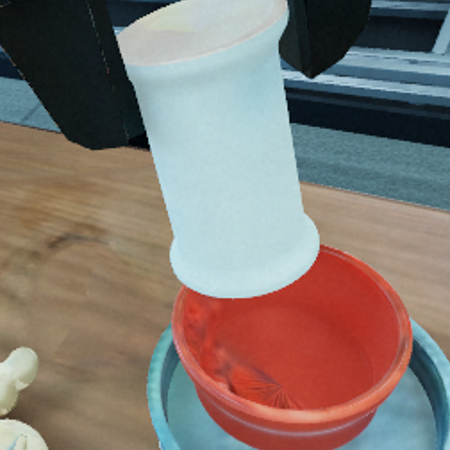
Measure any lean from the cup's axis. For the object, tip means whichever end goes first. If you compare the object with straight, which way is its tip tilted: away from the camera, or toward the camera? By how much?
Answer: Toward the camera, 8 degrees

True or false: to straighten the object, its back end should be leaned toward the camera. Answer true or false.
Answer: true

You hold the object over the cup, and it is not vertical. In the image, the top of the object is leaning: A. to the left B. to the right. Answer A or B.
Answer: A

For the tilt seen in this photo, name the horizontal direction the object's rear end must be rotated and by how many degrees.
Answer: Right, 9°

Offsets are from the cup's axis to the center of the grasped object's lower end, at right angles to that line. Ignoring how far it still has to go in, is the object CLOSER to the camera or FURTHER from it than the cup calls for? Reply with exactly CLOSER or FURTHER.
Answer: FURTHER

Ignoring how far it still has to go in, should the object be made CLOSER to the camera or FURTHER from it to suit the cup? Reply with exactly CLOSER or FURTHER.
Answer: CLOSER

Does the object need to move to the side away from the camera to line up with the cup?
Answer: No

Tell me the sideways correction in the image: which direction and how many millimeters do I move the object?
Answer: Right, 8.5 mm
